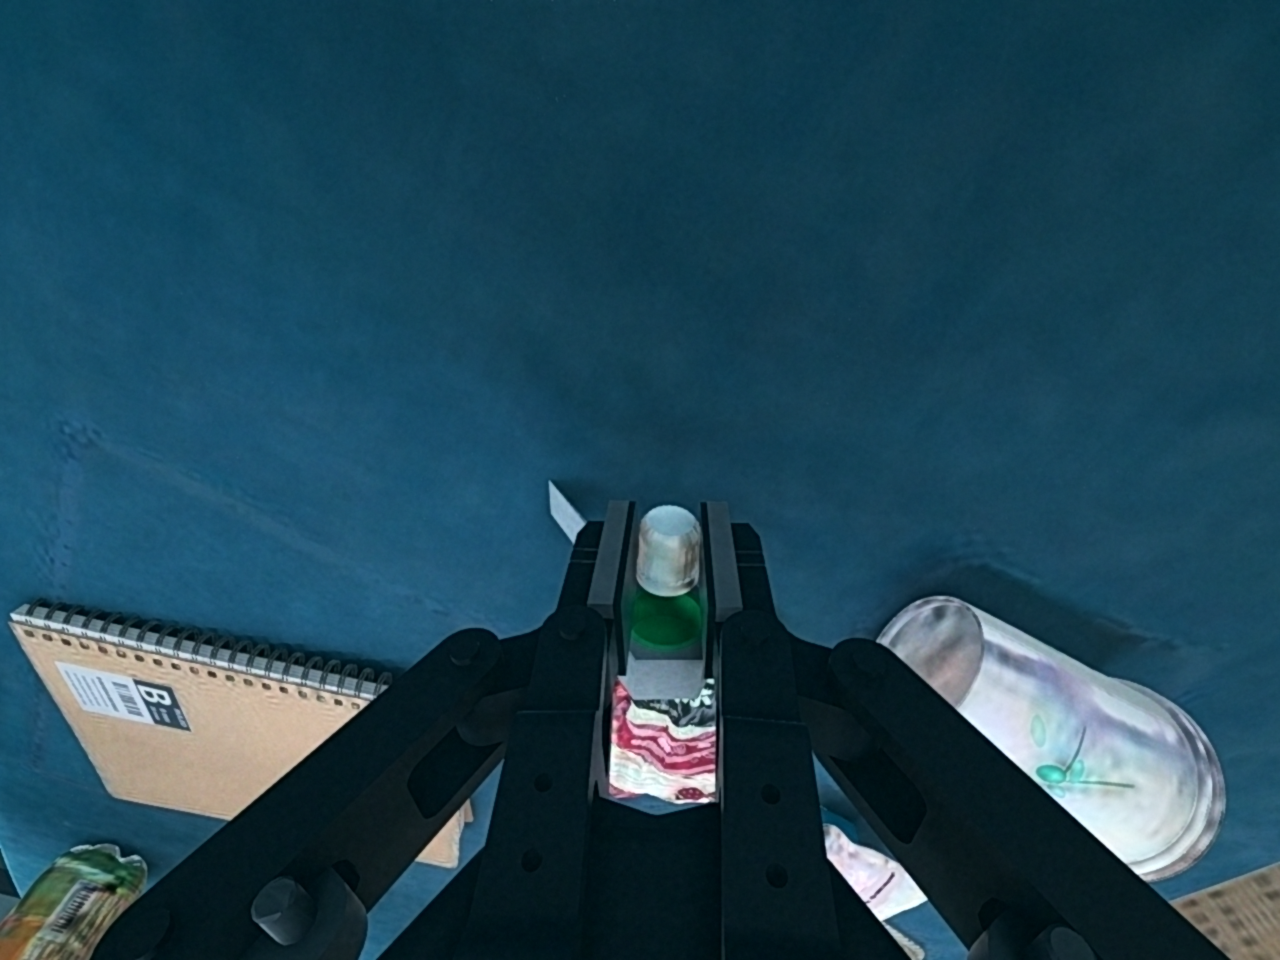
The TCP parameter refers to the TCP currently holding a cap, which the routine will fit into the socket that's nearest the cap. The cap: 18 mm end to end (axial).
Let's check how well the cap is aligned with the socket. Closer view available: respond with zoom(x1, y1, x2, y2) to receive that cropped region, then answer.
zoom(560, 490, 770, 700)
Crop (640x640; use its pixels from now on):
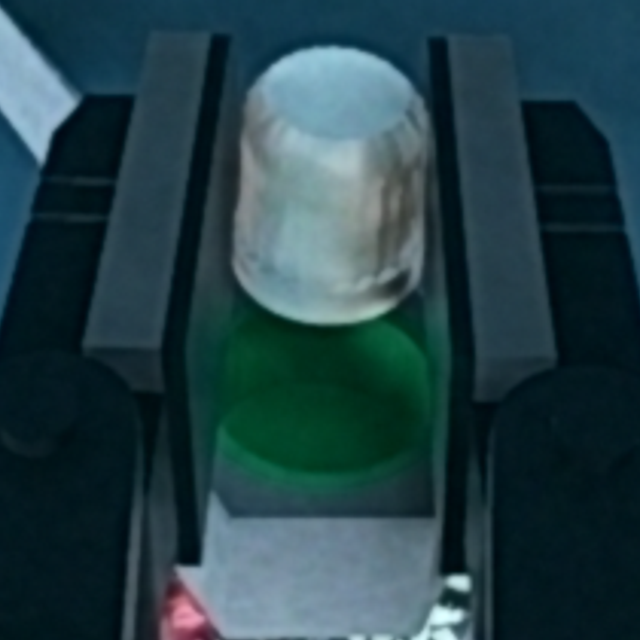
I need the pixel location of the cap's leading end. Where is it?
(327, 256)
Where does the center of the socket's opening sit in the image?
(321, 383)
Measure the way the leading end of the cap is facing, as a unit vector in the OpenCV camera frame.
[-0.02, 0.83, 0.56]
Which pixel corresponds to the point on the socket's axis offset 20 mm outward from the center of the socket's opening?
(337, 211)
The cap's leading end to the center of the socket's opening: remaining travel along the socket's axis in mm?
13.1 mm
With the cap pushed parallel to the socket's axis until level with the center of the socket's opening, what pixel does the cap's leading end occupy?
(317, 365)
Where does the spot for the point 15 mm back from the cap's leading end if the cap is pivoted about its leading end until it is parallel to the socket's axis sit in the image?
(340, 116)
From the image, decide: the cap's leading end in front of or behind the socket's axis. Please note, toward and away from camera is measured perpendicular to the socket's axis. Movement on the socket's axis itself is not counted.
Behind
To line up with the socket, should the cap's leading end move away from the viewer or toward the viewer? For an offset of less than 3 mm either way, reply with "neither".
neither
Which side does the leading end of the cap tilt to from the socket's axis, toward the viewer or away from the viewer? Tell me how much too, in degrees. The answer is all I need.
Away, 1°
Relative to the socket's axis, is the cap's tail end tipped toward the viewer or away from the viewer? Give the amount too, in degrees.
Toward, 1°
